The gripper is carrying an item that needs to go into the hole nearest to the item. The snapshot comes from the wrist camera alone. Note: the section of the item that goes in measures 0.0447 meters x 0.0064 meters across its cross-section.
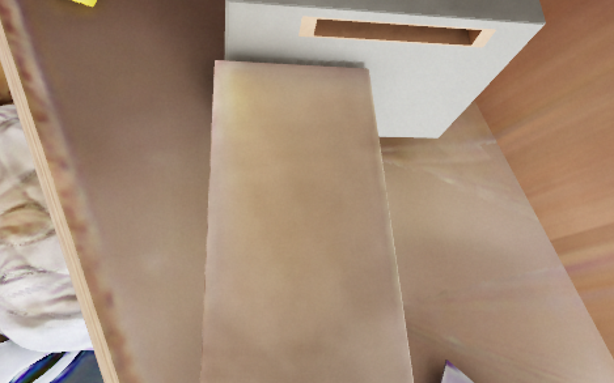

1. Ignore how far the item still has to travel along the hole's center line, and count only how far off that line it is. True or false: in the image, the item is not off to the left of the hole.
False
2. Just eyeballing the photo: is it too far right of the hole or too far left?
It's too far left.
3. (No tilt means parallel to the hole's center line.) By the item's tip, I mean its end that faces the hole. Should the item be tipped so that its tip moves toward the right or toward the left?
Its tip should move toward the right.
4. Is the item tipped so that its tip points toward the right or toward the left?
Its tip points toward the left.
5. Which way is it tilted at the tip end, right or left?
left
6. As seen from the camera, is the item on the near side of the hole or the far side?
far
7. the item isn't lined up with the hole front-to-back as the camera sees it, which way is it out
back, away from the camera
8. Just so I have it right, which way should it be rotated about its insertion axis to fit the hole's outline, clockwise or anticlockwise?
Anticlockwise
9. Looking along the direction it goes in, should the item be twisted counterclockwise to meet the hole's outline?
Yes.
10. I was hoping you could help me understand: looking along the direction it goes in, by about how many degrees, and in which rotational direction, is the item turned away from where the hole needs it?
3° clockwise
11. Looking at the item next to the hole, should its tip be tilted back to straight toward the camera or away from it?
Its tip should be tilted back toward the camera.
